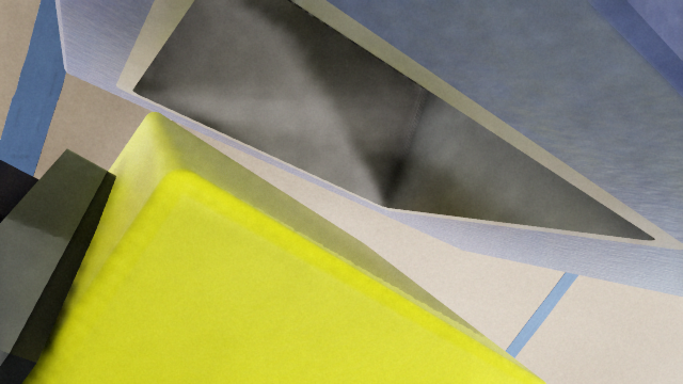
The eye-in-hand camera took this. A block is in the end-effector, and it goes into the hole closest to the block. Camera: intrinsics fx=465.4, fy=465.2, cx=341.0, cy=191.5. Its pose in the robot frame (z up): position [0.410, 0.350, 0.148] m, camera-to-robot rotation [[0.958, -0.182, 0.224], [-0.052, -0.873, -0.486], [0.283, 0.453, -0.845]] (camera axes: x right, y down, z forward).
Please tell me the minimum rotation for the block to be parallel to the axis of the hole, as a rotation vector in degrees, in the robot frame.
[-8, 11, 8]
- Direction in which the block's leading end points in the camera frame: [0.56, -0.83, 0.03]
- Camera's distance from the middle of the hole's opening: 6.6 cm
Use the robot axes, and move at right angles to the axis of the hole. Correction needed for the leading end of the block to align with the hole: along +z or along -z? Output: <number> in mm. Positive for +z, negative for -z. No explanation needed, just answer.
0.4
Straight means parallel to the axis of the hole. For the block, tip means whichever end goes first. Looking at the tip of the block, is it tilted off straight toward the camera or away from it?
Toward
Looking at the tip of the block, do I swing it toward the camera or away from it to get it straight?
Away
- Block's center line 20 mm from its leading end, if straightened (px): [269, 368]
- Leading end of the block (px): [321, 225]
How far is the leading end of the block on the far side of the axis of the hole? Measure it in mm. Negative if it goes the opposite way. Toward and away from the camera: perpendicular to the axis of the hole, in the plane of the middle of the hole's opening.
0.3
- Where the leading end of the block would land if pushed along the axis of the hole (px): [347, 153]
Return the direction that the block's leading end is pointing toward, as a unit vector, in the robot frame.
[0.69, 0.68, -0.24]
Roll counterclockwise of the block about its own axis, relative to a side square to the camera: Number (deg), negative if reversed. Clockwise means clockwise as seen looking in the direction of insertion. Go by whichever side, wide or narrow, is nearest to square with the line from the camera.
-27.6
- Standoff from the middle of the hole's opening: 10.8 mm
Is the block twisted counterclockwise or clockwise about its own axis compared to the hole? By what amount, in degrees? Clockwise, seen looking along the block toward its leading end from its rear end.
0.0 degrees
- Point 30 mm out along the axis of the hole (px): [273, 364]
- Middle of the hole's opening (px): [350, 153]
